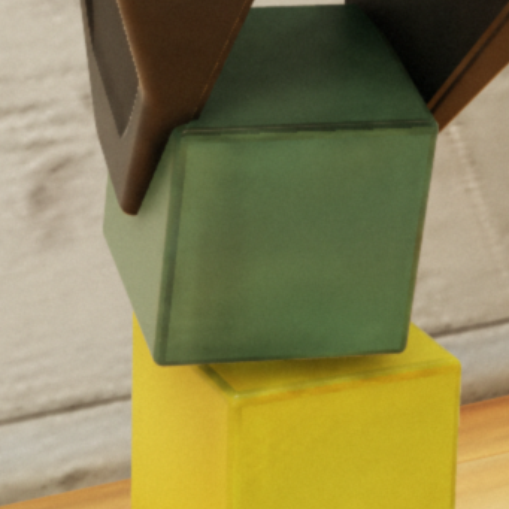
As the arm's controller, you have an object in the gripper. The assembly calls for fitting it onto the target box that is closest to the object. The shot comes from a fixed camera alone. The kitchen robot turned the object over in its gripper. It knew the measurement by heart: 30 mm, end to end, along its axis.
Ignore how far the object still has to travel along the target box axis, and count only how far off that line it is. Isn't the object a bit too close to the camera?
Yes

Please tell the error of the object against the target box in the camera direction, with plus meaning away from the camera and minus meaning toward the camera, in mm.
-1.1 mm

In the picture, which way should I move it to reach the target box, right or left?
right

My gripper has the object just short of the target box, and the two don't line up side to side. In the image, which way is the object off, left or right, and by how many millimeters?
Left, 5.3 mm

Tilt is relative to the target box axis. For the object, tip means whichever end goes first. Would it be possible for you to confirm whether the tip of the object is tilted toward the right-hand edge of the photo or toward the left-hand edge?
It is tilted toward the left-hand edge.

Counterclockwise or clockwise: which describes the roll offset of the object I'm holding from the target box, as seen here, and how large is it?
Clockwise, 9°.

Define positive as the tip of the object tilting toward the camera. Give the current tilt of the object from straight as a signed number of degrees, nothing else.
-9

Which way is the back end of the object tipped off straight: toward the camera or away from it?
The back end is tipped toward the camera.

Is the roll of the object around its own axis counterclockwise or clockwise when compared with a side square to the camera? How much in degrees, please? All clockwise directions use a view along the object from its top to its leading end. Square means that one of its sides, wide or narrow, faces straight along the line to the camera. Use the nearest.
18° counterclockwise

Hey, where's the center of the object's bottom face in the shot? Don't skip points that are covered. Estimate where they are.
(250, 294)

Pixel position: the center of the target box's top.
(296, 328)

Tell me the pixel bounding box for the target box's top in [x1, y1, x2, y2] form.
[132, 266, 466, 396]

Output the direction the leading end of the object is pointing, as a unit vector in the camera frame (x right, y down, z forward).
[-0.08, 0.86, 0.50]

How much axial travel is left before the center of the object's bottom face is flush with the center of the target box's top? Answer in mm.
4.5 mm

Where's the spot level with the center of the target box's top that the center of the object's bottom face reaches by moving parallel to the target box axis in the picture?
(249, 331)
